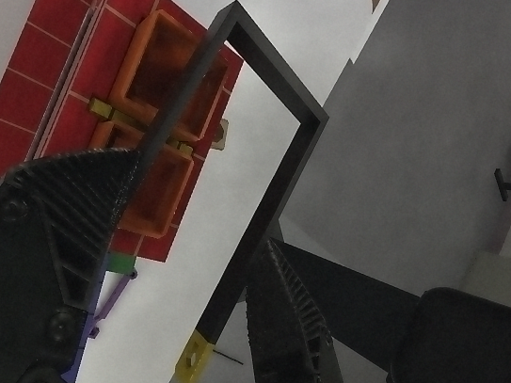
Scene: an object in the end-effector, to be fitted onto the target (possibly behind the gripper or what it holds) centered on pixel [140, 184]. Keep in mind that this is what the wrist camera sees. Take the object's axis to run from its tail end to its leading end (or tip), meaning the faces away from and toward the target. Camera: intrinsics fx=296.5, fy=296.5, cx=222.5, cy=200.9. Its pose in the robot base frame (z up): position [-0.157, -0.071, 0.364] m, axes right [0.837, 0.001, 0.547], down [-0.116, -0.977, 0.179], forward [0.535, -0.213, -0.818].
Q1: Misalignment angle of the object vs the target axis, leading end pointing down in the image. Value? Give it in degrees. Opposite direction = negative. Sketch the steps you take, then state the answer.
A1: Leading end at [197, 205]
10 mm back along its center line: [207, 209]
If it were straight, that would be at [207, 210]
The difference has a component of 0.4 px up in the image
At about 2.26 px/mm, that's 0.4 / 2.26 = 0.2 mm
Its tail end leans asin(0.2 / 10) = 1° that way, so its leading end points down in the image
Final answer: 1

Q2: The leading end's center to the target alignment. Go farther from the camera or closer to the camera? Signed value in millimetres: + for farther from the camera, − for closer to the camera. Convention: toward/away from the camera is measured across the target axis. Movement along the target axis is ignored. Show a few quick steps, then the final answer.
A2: Leading end at [197, 205], target at [140, 184]
Gap along the axis ≈ 5.8 mm
Pushed straight on, it lands at [191, 203]
Its miss has a component of 54.6 px farther from the camera
Scale that way ≈ 2.01 px/mm
Offset = 54.6 / 2.01 = 27.2 mm
Final answer: -27.2

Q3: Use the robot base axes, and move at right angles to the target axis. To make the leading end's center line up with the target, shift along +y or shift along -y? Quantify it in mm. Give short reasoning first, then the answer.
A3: Move down in the image ≈ 0.6 mm, along [-0.45, -0.89, 0.00]
Move farther from the camera ≈ -27.2 mm, along [0.89, -0.45, 0.00]
y: 0.6 × -0.89 + -27.2 × -0.45 = 11.7 mm
Final answer: 11.7 mm +y

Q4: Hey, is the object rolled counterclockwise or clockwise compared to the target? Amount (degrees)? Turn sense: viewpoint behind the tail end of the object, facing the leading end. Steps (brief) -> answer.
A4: Across its leading end, its midline runs from [110, 362] to [270, 72]
Matched to the target, that would run from [136, 364] to [253, 56]
So it's rolled about 9° clockwise
Final answer: 9° clockwise

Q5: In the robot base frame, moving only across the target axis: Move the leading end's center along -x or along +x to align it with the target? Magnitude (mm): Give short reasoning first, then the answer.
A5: Move down in the image ≈ 0.6 mm, along [-0.45, -0.89, 0.00]
Move farther from the camera ≈ -27.2 mm, along [0.89, -0.45, 0.00]
x: 0.6 × -0.45 + -27.2 × 0.89 = -24.5 mm
Final answer: 24.5 mm -x

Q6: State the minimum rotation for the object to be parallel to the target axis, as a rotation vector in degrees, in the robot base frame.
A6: [1, 0, 0]

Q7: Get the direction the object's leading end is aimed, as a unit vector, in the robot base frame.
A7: [-0.01, -0.02, -1.00]

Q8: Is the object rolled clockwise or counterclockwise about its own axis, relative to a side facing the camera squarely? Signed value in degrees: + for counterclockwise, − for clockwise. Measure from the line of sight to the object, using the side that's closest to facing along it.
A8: -10

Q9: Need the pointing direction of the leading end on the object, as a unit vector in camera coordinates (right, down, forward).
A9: [-0.55, -0.16, 0.82]

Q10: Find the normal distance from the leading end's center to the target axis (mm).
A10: 27.2
